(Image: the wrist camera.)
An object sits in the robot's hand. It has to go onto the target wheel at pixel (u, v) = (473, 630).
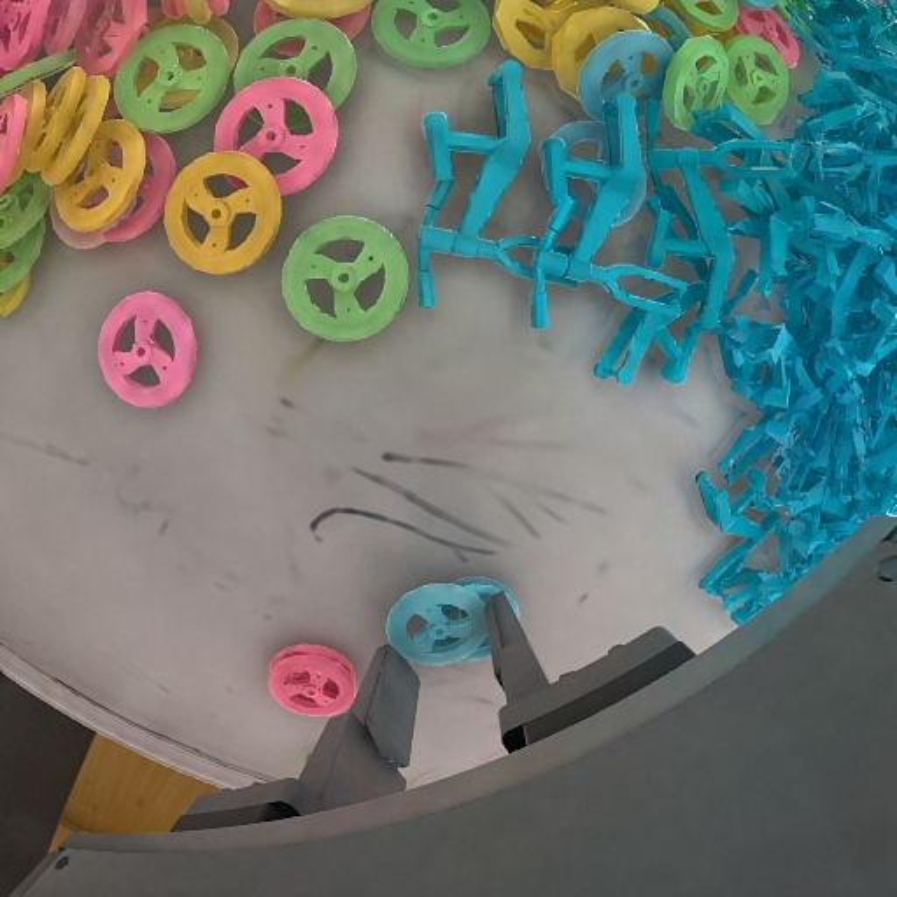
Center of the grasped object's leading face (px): x=437, y=621
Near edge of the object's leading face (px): x=427, y=582
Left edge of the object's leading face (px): x=388, y=631
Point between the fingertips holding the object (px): x=450, y=642
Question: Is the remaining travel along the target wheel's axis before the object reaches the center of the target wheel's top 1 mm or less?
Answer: Yes
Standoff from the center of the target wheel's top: 0.07 cm
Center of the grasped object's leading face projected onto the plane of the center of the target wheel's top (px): x=437, y=619
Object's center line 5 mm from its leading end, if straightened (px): x=439, y=632
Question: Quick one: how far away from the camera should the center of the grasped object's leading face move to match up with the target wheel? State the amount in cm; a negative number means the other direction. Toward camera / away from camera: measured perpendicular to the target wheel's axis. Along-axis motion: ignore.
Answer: 0.76
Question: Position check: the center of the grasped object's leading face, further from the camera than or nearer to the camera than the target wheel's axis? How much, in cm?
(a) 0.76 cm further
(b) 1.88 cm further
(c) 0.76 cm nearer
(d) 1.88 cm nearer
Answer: c
